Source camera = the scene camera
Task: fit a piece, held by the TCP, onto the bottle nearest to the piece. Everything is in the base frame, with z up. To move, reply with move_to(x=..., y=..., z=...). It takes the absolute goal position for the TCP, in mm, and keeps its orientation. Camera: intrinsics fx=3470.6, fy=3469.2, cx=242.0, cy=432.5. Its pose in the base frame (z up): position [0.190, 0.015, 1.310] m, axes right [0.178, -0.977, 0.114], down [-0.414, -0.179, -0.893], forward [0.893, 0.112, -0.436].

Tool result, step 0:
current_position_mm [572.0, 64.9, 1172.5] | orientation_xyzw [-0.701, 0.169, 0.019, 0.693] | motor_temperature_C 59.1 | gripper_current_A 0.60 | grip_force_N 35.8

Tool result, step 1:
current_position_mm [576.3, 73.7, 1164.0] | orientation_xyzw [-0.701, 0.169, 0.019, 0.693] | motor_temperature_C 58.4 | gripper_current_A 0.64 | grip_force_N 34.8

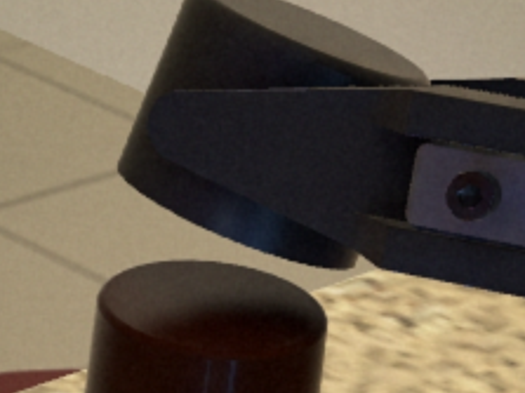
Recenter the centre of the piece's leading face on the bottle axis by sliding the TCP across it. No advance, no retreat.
move_to(x=572.4, y=74.7, z=1164.0)

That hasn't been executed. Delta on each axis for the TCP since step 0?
[4.3, 8.8, -8.5]

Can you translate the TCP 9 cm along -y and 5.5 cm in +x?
move_to(x=631.3, y=-16.3, z=1164.0)
